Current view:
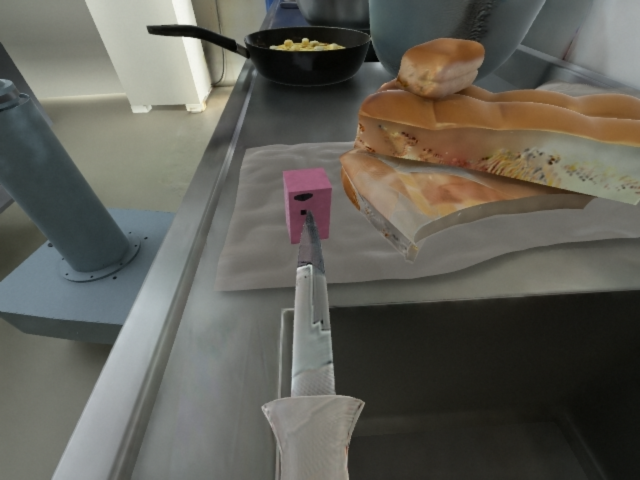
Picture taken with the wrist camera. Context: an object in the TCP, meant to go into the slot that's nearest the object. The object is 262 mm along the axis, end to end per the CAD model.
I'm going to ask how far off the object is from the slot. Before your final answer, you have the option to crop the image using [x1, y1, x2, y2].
[250, 150, 350, 250]
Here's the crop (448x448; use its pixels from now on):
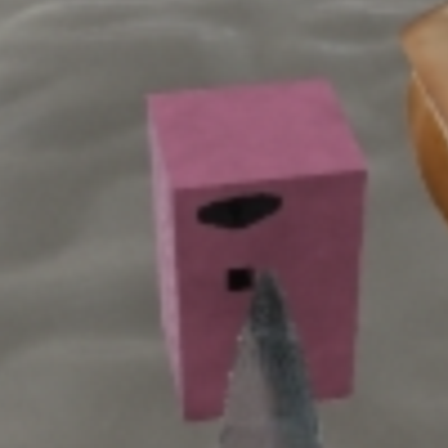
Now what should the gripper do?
Swing the object's rear end 10° to the right and 6° away from the viewer, pivoting on its leading end. Shift the object 1.5 mm to the left. Then push it straight in.
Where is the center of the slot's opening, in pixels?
(239, 213)
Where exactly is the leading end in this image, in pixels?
(267, 273)
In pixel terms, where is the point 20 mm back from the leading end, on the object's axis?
(269, 343)
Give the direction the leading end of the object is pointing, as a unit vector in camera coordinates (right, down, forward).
[-0.04, -0.64, 0.76]
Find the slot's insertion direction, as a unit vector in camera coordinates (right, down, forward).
[-0.22, -0.68, 0.70]
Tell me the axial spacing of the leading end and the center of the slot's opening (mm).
18.5
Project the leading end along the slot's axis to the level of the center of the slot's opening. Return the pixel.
(248, 212)
